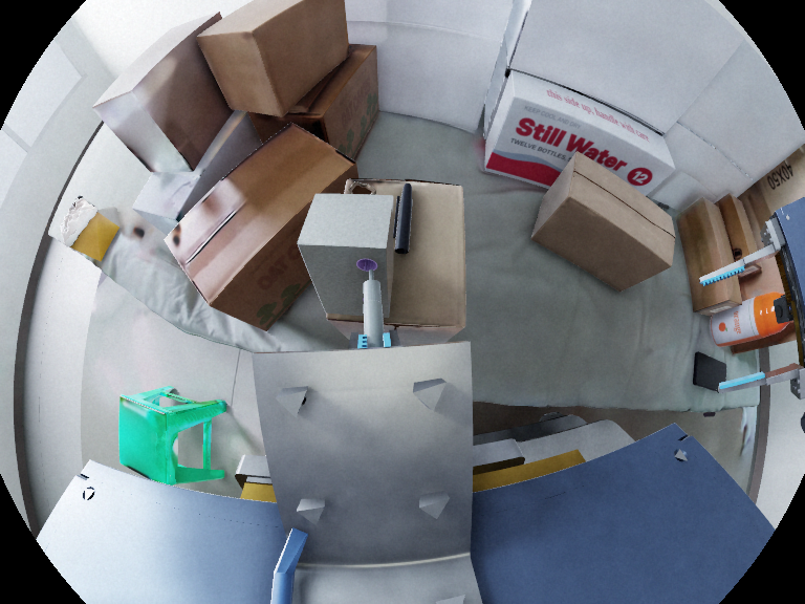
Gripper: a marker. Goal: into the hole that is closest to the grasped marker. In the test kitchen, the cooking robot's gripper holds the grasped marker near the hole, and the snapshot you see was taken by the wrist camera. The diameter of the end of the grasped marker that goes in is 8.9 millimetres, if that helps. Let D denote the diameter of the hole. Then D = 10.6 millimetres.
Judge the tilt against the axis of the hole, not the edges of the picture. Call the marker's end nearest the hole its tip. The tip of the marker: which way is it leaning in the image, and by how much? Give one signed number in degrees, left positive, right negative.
9.2°
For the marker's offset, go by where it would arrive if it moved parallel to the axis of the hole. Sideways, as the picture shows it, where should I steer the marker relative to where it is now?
Further left
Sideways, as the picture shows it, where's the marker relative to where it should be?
Too far right
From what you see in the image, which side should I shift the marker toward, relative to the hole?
The left
